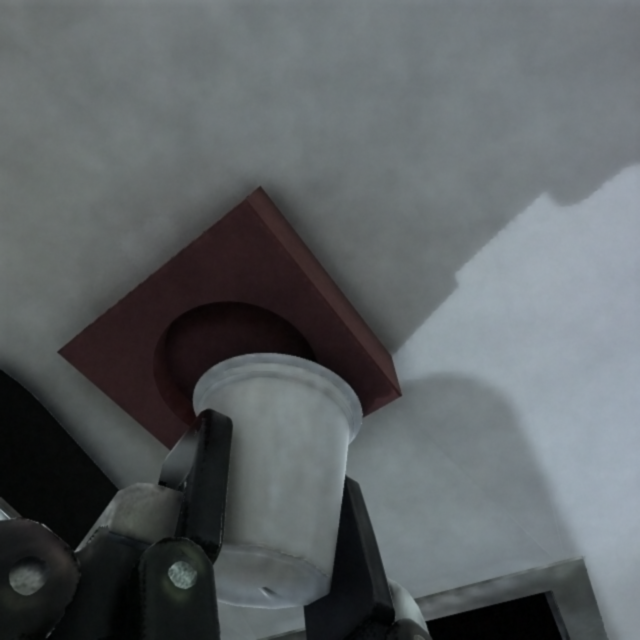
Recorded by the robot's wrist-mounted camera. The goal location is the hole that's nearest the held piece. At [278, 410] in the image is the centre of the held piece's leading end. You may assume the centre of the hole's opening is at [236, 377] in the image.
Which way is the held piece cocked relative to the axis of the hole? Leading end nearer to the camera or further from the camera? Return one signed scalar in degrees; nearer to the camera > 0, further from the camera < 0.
13.9

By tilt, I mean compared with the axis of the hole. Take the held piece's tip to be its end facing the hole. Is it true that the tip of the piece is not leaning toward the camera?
No
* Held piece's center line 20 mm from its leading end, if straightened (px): [269, 459]
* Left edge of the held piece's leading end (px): [194, 392]
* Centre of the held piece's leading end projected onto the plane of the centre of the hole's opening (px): [280, 397]
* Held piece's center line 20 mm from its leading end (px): [267, 471]

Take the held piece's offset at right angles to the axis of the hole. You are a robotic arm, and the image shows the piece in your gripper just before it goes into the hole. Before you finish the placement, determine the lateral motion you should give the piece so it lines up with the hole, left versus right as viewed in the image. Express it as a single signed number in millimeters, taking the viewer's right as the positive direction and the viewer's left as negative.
-14.8 mm

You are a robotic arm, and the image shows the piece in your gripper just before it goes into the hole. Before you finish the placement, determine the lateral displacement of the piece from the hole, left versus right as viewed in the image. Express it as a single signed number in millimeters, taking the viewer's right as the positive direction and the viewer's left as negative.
+14.8 mm

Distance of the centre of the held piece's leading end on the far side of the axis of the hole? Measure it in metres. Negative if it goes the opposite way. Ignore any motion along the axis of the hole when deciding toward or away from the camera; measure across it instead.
0.0034

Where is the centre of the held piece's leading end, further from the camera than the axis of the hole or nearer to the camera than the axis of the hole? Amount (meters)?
0.0034 m further
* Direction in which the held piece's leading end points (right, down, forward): [0.07, -0.63, 0.77]
